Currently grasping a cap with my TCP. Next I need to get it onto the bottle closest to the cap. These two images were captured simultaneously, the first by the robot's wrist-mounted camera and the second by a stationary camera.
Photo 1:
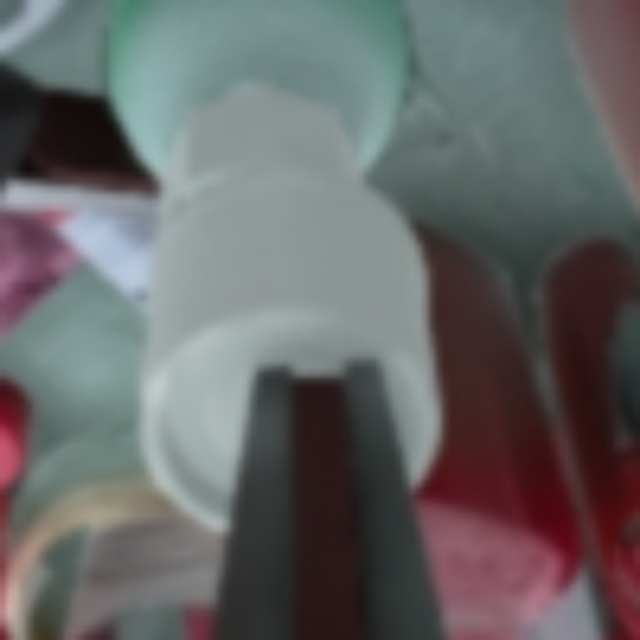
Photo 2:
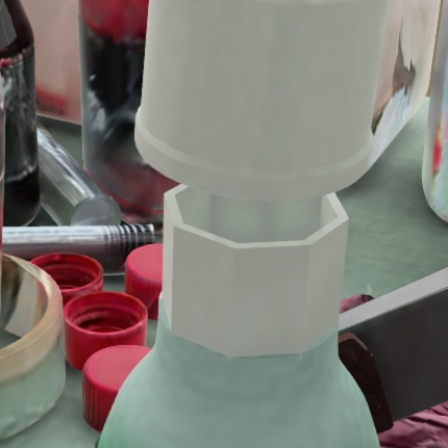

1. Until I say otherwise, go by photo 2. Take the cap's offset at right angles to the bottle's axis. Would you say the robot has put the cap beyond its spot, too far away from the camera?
No

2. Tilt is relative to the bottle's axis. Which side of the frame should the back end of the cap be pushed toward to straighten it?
Left

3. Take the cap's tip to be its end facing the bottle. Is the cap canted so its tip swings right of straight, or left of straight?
Left

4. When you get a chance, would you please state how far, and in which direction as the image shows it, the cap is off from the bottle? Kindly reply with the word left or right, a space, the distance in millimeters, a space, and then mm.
left 1 mm

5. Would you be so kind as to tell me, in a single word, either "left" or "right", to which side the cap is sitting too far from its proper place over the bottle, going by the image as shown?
left
